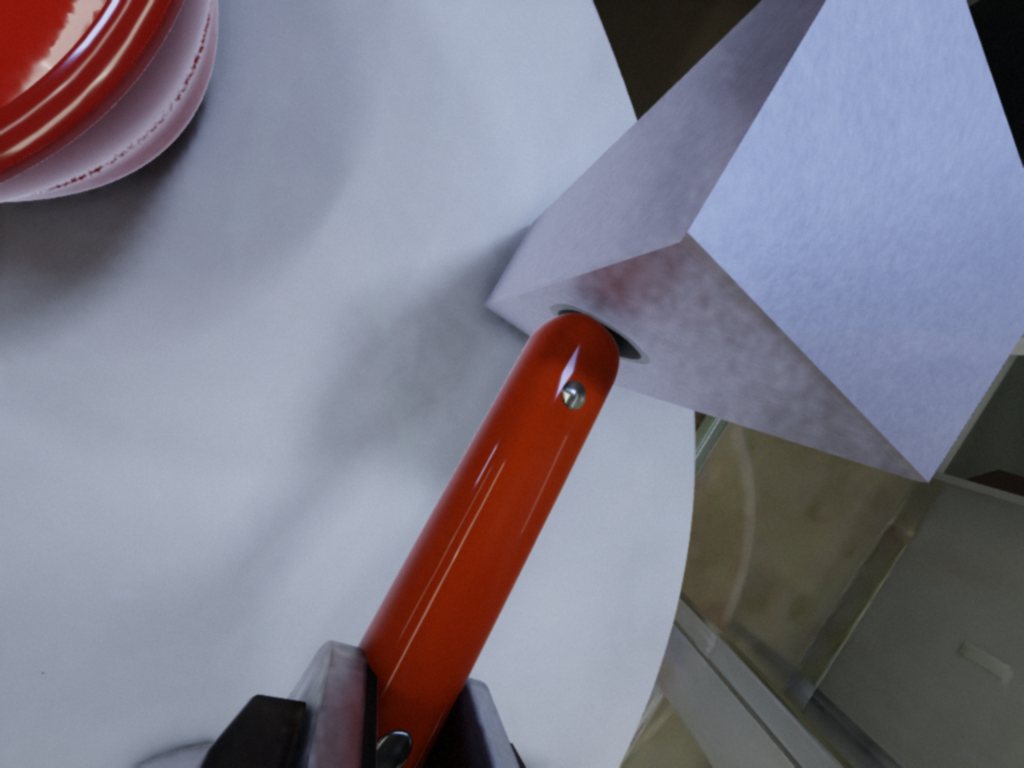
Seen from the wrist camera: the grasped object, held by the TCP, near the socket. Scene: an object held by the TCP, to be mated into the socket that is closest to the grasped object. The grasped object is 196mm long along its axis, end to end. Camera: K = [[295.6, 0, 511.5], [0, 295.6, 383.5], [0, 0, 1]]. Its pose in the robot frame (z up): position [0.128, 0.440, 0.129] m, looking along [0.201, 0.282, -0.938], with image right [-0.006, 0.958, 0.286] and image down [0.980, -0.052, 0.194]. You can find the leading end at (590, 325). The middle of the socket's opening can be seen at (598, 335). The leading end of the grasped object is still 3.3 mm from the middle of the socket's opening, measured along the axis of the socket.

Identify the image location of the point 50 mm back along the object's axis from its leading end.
(453, 578)
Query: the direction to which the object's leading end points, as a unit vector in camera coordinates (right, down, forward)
[0.49, -0.83, 0.27]
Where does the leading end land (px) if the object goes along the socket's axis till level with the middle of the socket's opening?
(598, 310)
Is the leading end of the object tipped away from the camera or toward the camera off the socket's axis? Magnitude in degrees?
Away, 17°
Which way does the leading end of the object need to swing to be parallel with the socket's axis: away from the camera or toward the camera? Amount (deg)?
Toward, 17°
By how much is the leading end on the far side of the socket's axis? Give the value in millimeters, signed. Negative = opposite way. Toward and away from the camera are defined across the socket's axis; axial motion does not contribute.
-16.4
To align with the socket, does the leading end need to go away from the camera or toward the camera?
Away
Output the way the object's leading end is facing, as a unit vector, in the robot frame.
[-0.76, 0.59, -0.27]
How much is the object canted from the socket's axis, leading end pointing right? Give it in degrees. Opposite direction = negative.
-3
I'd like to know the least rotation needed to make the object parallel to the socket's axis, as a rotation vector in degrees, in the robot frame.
[8, 14, 6]
